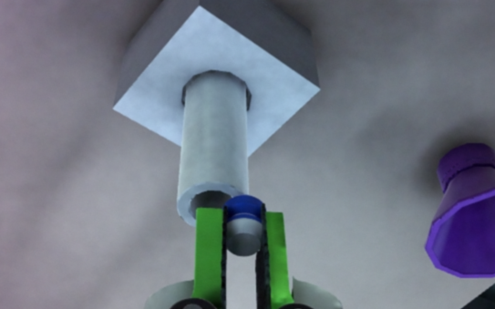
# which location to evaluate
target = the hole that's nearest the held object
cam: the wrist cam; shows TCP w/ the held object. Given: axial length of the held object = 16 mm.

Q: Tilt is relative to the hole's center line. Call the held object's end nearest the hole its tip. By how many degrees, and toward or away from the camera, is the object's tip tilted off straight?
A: 4 degrees, away from the camera.
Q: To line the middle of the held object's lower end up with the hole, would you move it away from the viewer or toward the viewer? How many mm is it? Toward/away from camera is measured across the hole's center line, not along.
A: 5.4 mm away
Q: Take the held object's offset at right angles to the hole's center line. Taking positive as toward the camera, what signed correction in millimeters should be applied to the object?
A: -5.4 mm
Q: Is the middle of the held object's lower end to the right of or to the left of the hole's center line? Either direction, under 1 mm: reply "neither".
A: right
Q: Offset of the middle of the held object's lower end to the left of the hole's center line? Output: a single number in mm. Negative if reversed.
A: -9.4
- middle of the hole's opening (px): (213, 207)
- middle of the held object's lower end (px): (244, 206)
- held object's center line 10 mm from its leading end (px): (244, 229)
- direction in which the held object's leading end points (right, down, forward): [-0.05, -0.64, 0.76]
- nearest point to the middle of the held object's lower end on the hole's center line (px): (212, 218)
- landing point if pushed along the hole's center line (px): (244, 195)
